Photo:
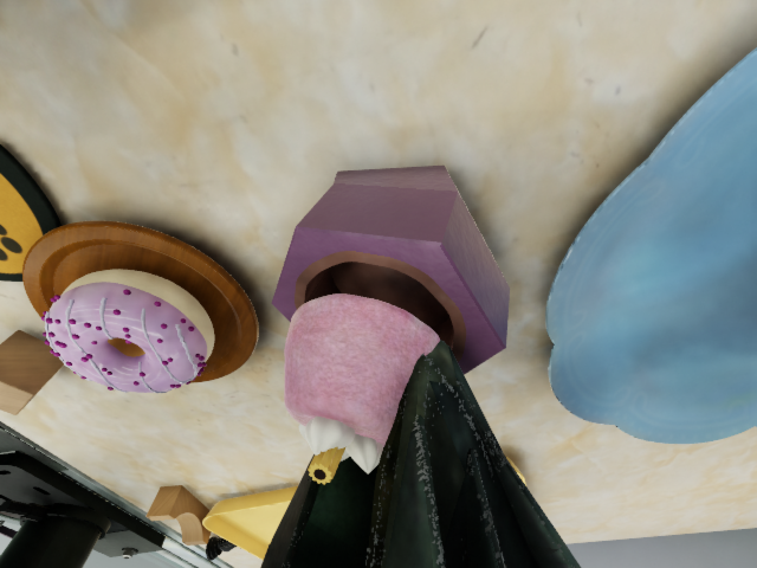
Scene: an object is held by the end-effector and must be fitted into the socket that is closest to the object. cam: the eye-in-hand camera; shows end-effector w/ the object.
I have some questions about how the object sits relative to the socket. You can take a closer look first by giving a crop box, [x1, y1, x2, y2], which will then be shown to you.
[200, 168, 600, 568]
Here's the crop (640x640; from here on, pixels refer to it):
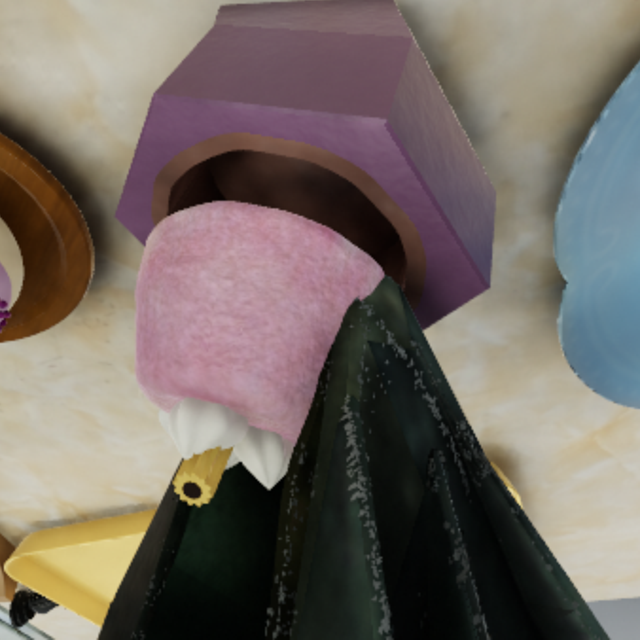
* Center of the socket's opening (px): (281, 250)
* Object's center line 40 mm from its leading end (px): (216, 462)
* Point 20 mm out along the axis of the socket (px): (252, 319)
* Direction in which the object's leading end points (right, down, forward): [0.23, -0.78, 0.57]
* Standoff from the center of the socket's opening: 8.7 mm
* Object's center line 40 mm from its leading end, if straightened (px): (195, 446)
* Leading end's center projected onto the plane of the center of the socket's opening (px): (283, 241)
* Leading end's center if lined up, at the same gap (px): (269, 278)
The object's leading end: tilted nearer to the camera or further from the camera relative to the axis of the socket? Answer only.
Nearer
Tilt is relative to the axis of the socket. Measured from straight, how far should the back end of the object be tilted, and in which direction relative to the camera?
8°, toward the camera
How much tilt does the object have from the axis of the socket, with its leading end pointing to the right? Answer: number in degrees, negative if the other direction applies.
-7
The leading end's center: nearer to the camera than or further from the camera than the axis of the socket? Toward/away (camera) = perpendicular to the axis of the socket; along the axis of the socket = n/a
Nearer
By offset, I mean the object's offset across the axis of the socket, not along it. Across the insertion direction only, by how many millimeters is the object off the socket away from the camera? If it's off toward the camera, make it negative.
-3.2 mm
